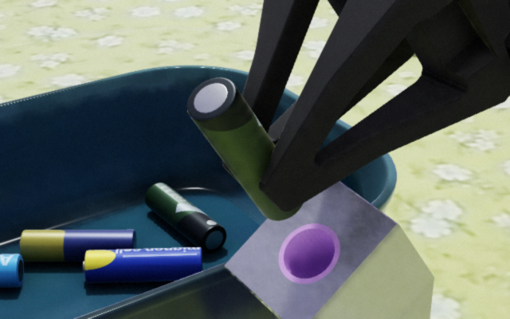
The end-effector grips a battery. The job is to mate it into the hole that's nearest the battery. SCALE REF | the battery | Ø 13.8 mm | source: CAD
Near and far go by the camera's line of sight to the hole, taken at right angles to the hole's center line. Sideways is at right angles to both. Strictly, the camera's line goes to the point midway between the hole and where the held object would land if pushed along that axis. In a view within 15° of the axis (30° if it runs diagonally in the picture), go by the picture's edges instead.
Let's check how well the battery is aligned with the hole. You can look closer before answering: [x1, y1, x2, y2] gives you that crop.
[160, 89, 390, 319]
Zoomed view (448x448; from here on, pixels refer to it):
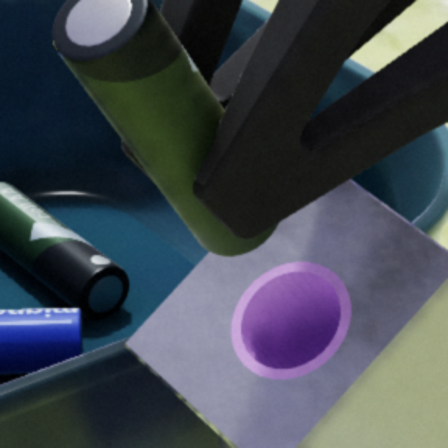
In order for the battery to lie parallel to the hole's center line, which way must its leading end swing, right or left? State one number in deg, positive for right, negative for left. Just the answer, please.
3.3
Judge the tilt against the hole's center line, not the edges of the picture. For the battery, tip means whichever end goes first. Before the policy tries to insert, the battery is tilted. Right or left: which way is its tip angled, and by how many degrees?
Left, 3.3 degrees
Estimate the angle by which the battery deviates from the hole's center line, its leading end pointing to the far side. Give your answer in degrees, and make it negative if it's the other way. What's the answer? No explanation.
-2.6
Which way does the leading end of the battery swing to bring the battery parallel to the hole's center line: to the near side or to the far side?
Far side
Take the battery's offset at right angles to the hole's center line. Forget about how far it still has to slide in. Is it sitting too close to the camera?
No
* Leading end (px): (243, 223)
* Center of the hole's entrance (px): (290, 319)
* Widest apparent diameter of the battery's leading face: 86 px
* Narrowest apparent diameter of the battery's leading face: 65 px
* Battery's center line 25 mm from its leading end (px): (176, 128)
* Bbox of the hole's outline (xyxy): [240, 271, 340, 369]
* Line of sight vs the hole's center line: 34.0°
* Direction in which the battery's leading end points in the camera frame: [0.39, 0.56, 0.73]
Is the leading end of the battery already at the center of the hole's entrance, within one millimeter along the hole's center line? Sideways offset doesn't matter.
No
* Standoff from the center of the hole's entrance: 16.0 mm
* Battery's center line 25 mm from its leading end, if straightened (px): (172, 139)
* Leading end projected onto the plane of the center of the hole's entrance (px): (283, 271)
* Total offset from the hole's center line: 8.6 mm
